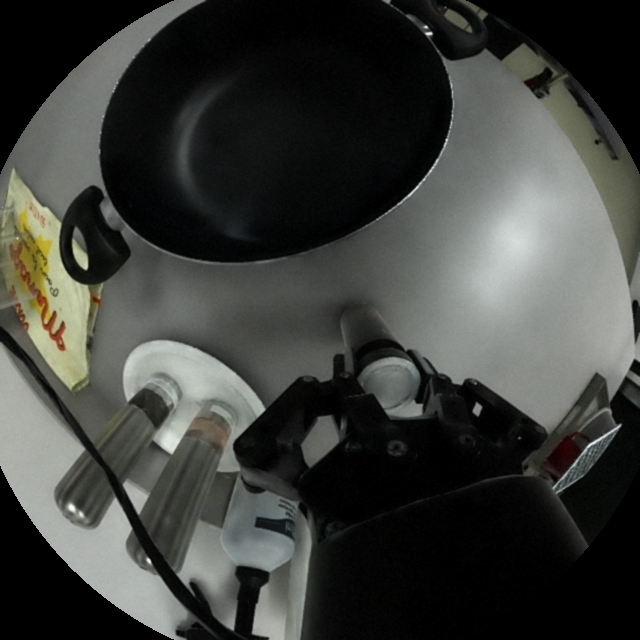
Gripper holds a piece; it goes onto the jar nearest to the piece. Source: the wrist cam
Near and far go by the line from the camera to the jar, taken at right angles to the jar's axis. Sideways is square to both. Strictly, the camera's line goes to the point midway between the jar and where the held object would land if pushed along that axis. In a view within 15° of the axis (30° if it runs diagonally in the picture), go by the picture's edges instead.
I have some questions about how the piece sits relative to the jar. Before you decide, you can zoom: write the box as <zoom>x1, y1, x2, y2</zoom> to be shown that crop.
<zoom>310, 340, 420, 450</zoom>
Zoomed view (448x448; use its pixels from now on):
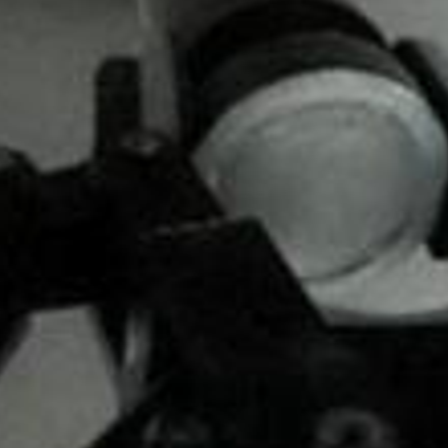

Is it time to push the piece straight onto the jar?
Yes. It's lined up and straight, so push it straight on.
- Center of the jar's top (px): [284, 105]
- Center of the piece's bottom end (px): [300, 150]
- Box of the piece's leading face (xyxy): [170, 32, 425, 253]
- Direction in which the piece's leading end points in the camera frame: [0.03, -0.32, 0.95]
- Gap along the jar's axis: 14.1 mm
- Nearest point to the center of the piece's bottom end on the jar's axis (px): [303, 151]
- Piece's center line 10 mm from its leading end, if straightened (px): [316, 187]
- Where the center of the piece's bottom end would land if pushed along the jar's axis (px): [281, 105]
